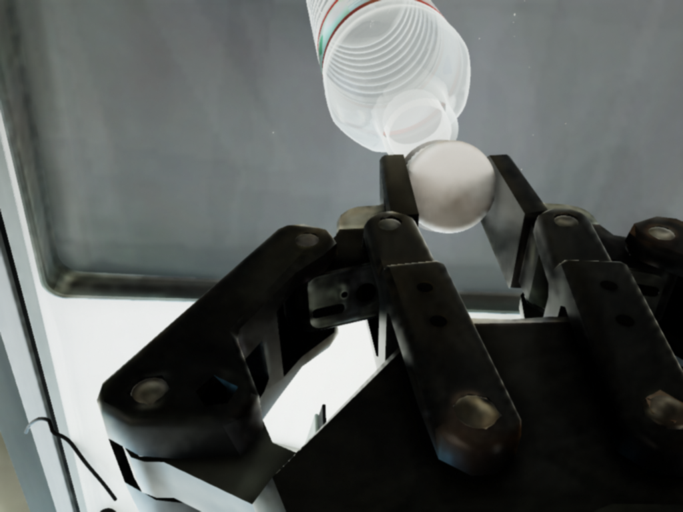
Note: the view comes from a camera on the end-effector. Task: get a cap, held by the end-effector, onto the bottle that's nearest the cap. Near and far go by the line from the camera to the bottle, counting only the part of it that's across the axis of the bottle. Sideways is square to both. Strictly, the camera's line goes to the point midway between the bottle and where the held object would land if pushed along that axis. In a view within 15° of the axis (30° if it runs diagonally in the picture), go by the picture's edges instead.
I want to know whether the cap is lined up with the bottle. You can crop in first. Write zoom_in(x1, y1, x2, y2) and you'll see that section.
zoom_in(310, 60, 510, 260)
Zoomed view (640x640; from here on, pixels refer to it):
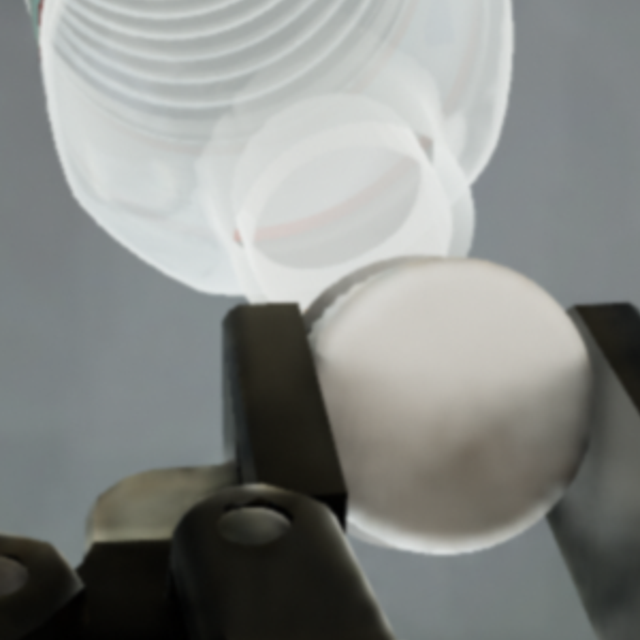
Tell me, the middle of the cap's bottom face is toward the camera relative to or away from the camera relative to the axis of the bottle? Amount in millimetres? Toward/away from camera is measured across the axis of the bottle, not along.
Toward, 0.5 mm
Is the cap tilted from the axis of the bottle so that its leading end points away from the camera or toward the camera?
Away
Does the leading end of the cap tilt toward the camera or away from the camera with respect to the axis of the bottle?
Away
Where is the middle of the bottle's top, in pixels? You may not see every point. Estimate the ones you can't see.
(351, 241)
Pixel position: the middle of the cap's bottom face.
(414, 403)
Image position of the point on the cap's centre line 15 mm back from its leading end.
(448, 407)
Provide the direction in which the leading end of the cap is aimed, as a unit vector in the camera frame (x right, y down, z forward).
[-0.02, -0.14, 0.99]
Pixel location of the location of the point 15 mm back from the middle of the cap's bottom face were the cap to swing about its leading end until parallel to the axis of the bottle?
(453, 495)
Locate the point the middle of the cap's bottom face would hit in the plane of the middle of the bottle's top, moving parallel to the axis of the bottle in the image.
(345, 239)
